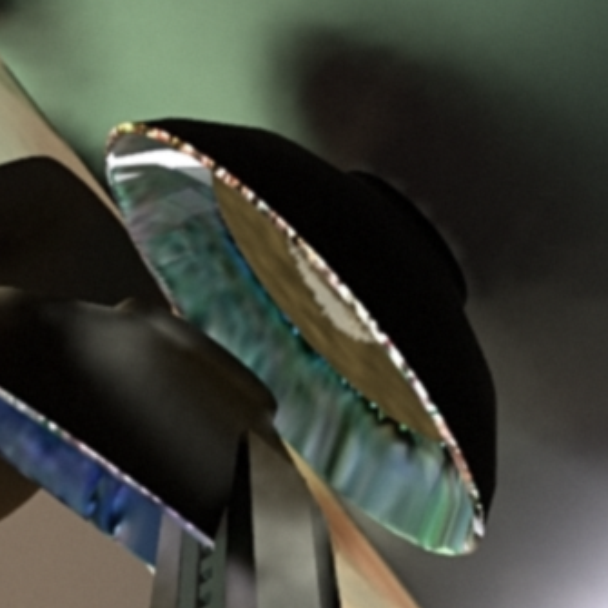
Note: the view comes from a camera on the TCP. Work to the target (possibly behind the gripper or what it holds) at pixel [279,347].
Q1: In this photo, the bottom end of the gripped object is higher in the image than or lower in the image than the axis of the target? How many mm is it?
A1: 6.9 mm higher
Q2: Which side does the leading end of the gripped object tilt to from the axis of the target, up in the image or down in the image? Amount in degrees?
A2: 14° up
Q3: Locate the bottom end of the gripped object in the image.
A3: (200, 355)
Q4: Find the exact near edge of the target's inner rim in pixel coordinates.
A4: (344, 298)
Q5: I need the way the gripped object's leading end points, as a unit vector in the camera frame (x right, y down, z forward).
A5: [0.56, -0.77, 0.30]
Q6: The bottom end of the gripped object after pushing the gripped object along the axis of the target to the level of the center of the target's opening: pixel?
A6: (250, 314)
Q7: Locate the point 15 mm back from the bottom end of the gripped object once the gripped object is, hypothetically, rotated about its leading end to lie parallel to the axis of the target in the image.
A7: (126, 418)
